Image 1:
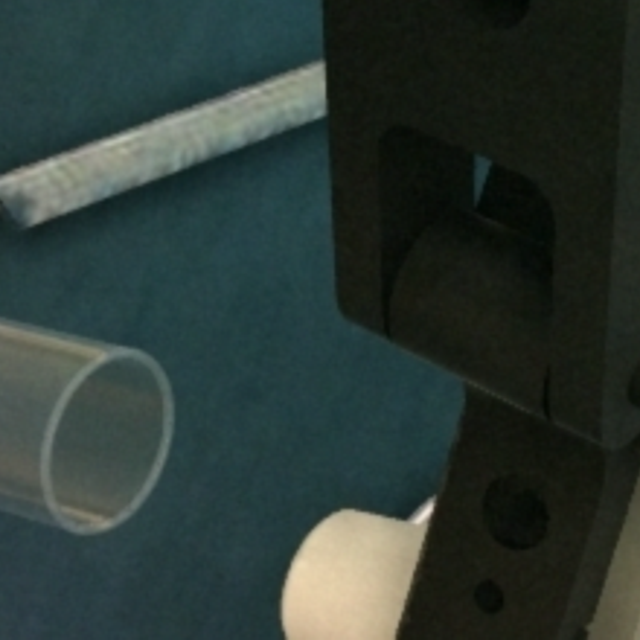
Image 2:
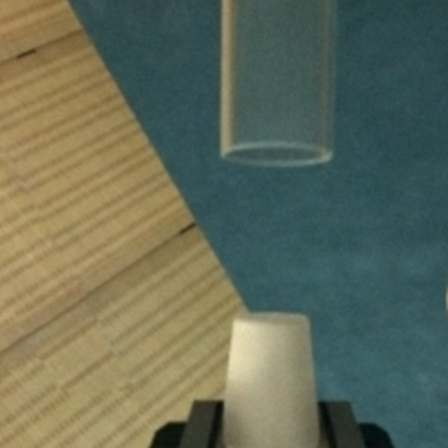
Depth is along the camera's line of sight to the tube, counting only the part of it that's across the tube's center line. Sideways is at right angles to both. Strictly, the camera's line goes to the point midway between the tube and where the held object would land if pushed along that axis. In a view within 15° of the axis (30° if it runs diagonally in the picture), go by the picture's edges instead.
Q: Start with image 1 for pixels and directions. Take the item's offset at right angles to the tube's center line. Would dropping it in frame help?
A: No
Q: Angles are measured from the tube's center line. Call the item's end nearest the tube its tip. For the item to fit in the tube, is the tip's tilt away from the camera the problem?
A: No
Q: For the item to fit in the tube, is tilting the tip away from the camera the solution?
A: Yes
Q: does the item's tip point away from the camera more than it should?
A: no
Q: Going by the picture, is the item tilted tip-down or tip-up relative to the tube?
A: tip-up
